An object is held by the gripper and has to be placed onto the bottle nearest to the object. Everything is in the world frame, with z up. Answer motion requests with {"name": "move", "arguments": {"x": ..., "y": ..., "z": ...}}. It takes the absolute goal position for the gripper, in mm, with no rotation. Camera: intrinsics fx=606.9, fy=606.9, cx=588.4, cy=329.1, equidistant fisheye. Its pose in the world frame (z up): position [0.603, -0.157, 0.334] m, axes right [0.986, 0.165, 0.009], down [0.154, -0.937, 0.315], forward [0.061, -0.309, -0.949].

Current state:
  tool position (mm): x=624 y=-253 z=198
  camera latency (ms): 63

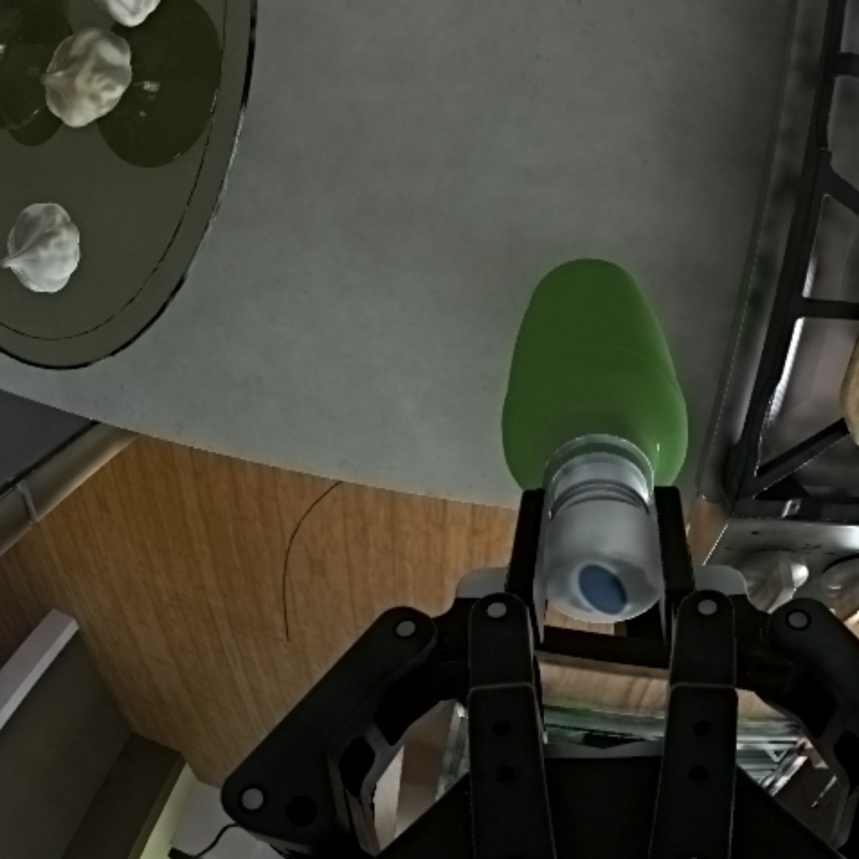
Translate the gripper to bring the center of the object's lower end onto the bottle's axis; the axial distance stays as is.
{"name": "move", "arguments": {"x": 624, "y": -254, "z": 198}}

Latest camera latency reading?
63 ms

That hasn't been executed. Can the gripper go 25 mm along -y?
{"name": "move", "arguments": {"x": 624, "y": -278, "z": 198}}
